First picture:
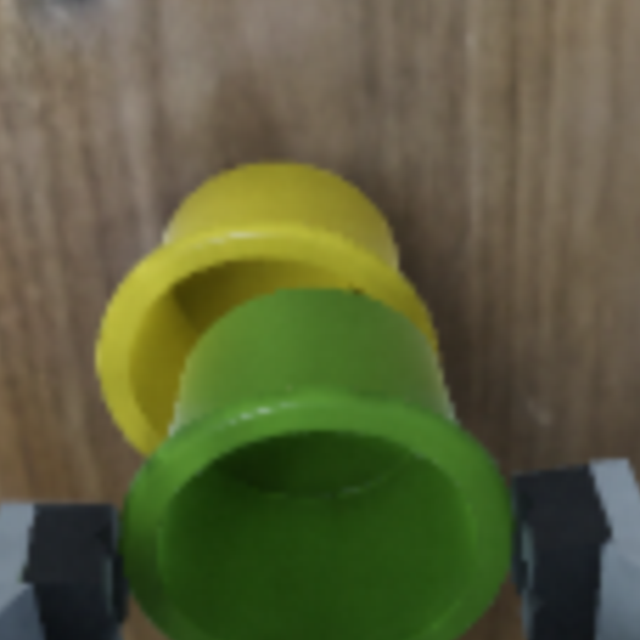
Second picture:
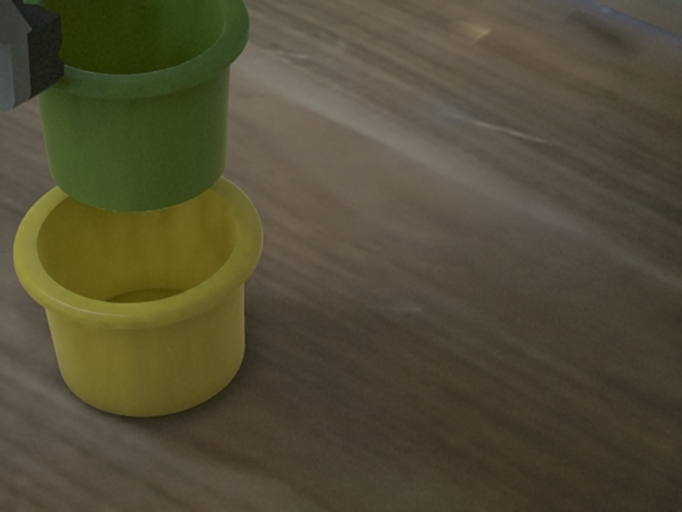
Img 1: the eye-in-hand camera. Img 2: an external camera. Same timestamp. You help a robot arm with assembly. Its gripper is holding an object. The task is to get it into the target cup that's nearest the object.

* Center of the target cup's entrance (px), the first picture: [266, 378]
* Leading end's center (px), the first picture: [311, 396]
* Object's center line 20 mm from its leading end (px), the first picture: [314, 479]
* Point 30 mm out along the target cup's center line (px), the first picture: [252, 498]
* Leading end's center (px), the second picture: [138, 160]
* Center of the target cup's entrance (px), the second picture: [137, 234]
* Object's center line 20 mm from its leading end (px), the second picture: [133, 84]
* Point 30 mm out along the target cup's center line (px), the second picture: [123, 126]
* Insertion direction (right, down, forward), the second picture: [0.04, 0.76, 0.65]
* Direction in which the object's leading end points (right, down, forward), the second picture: [0.01, 0.79, 0.61]
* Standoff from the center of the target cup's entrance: 13.0 mm
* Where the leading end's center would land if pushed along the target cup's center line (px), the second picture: [143, 206]
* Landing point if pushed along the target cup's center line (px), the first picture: [314, 348]

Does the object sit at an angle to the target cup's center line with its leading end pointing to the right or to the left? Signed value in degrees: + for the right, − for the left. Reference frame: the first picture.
-3

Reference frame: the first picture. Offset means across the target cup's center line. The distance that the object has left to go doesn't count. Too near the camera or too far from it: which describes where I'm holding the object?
Too near the camera.

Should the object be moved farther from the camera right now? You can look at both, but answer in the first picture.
Yes

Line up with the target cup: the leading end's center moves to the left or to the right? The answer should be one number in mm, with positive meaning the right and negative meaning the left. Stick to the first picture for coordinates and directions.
-7.2

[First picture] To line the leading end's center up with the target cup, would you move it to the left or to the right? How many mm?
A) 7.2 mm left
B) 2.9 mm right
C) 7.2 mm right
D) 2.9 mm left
A

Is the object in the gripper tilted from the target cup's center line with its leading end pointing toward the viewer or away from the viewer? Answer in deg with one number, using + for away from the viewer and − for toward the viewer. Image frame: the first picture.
+1
